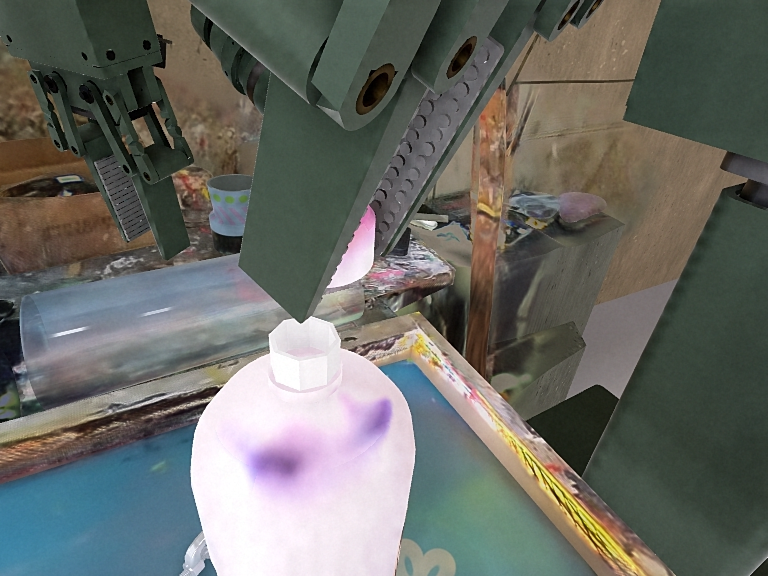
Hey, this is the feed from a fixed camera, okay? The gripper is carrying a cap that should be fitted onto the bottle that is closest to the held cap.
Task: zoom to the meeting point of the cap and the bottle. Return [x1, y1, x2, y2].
[260, 190, 470, 400]
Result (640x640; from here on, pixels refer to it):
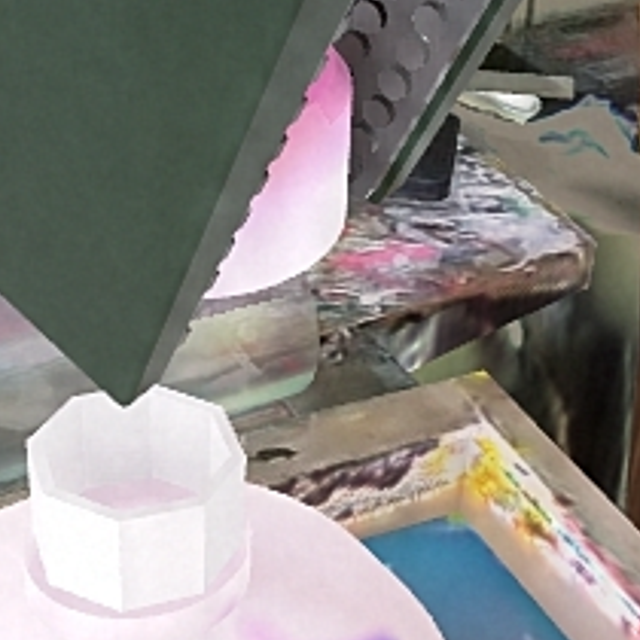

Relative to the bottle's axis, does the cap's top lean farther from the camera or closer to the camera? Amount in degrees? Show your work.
If it were straight, the cap would be seen about 60° from end-on
It's seen about 55° from end-on
Its top leans 60 - 55 = 5° closer to the camera, so its lower end points farther from the camera
Final answer: Closer, 5 deg

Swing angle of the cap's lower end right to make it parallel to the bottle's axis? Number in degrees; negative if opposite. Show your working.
Lower end at (200, 210)
10 mm back along its center line: (197, 119)
If it were straight, that would be at (201, 114)
The difference has a component of 3.5 px left
At about 11.18 px/mm, that's 3.5 / 11.18 = 0.3 mm
Its top leans asin(0.3 / 10) = 2° that way, so its lower end points right
Final answer: -2

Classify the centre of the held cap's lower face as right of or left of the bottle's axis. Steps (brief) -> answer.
Lower end at (200, 210), bottle at (136, 447)
Gap along the axis ≈ 28.2 mm
Pushed straight on, it lands at (198, 443)
Its miss has a component of 61.9 px right
Scale that way ≈ 9.69 px/mm
Offset = 61.9 / 9.69 = 6.4 mm
Final answer: Right

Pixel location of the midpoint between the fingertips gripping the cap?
(197, 183)

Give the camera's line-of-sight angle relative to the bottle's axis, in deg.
51 deg

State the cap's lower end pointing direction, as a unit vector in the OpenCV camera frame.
[-0.05, 0.78, 0.63]

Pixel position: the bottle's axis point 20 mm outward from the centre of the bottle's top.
(133, 286)
